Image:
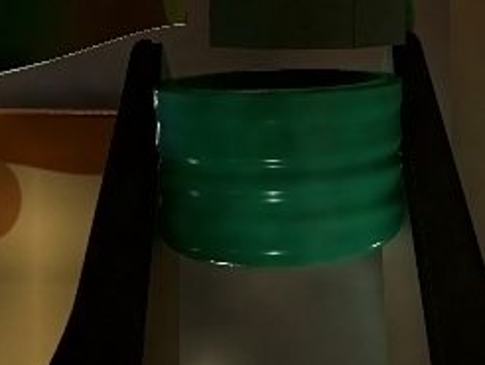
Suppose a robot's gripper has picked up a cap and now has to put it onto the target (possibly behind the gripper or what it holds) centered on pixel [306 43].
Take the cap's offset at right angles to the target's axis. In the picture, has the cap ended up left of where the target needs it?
Yes
